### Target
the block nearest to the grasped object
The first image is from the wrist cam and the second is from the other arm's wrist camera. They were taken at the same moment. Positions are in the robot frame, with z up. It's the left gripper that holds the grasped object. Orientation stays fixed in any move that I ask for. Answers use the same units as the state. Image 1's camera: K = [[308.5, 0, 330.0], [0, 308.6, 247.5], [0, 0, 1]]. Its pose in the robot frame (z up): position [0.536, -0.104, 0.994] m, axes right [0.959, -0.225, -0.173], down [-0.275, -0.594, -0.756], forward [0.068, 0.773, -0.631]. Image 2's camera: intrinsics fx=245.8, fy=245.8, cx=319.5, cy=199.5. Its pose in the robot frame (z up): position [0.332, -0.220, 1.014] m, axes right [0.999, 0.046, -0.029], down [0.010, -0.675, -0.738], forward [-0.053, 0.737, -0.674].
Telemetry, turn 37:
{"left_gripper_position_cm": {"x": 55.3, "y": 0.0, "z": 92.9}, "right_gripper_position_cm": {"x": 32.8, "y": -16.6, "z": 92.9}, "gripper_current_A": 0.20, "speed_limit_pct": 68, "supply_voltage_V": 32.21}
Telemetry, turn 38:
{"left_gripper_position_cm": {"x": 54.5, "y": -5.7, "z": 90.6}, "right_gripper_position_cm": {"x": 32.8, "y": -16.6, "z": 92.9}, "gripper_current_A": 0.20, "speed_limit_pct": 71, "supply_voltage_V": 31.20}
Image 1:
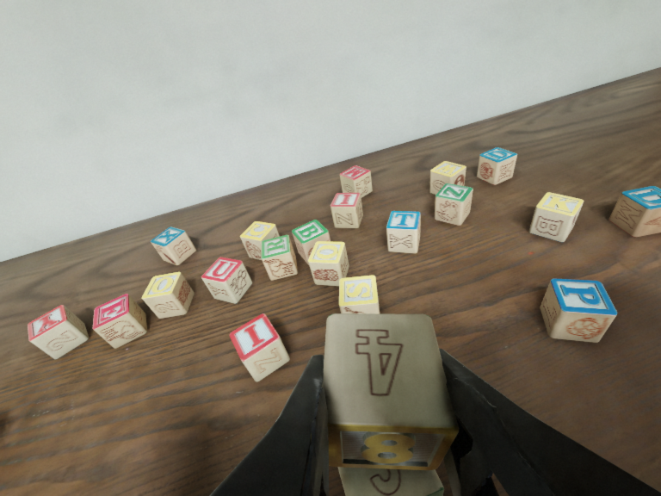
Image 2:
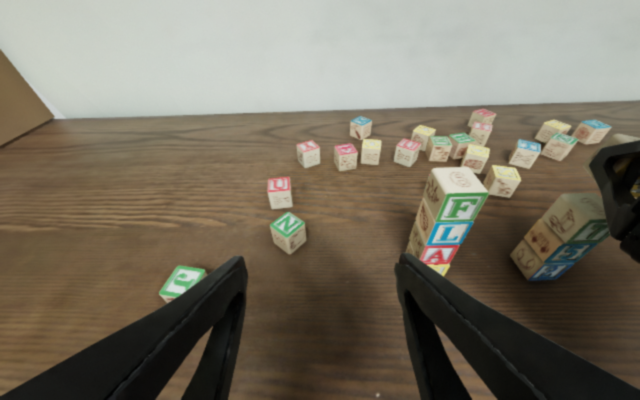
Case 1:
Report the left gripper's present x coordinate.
54.5
